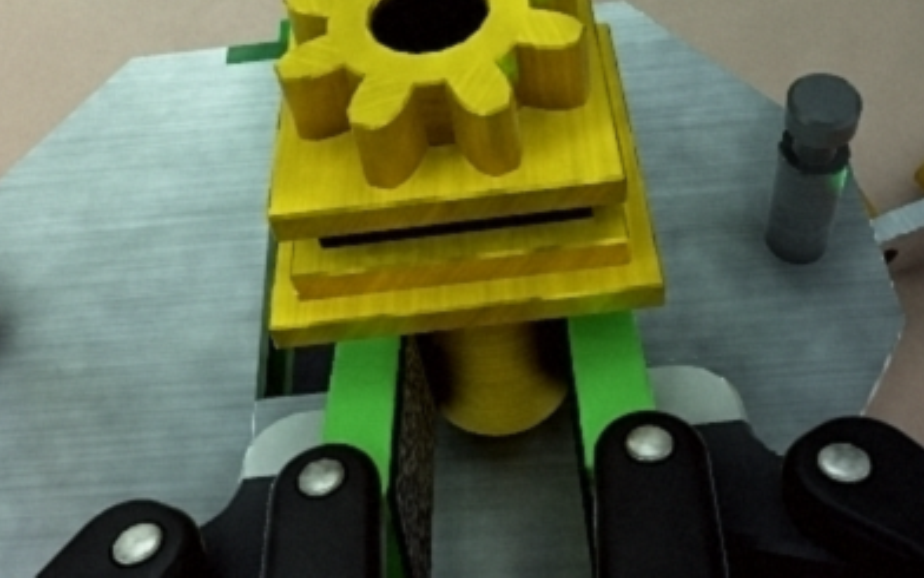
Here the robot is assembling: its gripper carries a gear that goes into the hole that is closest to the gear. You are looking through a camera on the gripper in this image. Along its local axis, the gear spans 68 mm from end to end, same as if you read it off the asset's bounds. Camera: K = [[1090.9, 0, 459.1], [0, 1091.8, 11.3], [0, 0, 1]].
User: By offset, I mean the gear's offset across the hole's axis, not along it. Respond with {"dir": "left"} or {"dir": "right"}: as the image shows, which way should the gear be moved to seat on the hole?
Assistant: {"dir": "left"}
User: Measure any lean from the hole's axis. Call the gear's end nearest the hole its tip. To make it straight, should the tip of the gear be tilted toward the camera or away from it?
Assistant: The tip should be tilted 7° away from the camera.
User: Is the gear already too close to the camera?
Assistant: Yes
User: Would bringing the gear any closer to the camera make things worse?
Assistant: Yes
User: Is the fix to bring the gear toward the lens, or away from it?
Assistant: Away from the lens, 25.1 mm.
